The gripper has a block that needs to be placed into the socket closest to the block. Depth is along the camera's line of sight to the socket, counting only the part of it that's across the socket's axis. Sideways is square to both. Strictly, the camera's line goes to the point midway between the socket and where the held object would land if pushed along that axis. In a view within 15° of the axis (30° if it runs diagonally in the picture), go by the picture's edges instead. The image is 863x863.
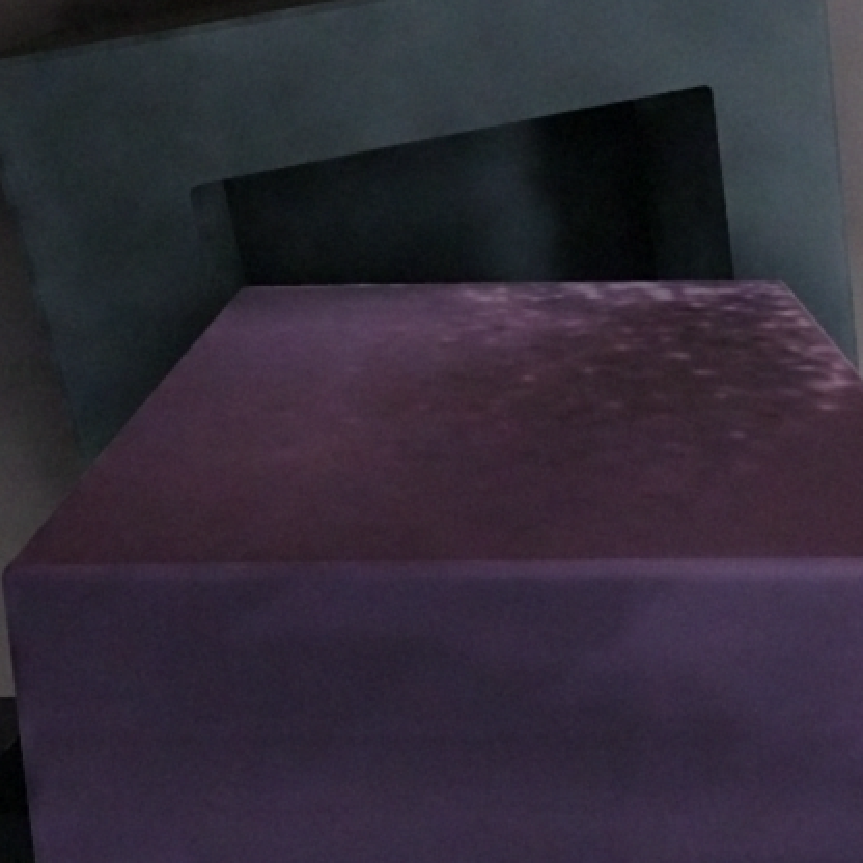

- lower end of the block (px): [515, 532]
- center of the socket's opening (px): [501, 380]
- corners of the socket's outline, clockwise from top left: [186, 185], [711, 83], [765, 544], [301, 661]
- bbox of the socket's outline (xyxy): [186, 83, 765, 661]
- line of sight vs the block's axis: 28°
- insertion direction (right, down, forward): [-0.18, -0.22, 0.96]
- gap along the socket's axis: 8.5 mm
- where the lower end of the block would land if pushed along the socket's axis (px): [499, 490]
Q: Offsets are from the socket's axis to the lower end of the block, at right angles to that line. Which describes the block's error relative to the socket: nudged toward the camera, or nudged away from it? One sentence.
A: It's nudged away from the camera.
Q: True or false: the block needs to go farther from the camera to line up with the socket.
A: False
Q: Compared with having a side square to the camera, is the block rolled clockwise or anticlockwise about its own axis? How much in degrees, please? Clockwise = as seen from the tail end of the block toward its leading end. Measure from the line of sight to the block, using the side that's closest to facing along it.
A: 2° anticlockwise
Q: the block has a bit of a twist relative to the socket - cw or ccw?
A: cw
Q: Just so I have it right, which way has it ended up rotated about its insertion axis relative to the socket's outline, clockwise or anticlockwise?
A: Clockwise
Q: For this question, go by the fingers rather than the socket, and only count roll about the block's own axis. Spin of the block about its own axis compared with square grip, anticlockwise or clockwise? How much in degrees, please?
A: 1° anticlockwise
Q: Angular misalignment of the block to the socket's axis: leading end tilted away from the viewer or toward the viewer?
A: away
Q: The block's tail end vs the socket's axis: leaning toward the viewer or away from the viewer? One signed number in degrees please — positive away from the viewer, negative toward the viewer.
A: -5
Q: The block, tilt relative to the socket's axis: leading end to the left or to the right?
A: right
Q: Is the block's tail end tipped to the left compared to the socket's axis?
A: yes
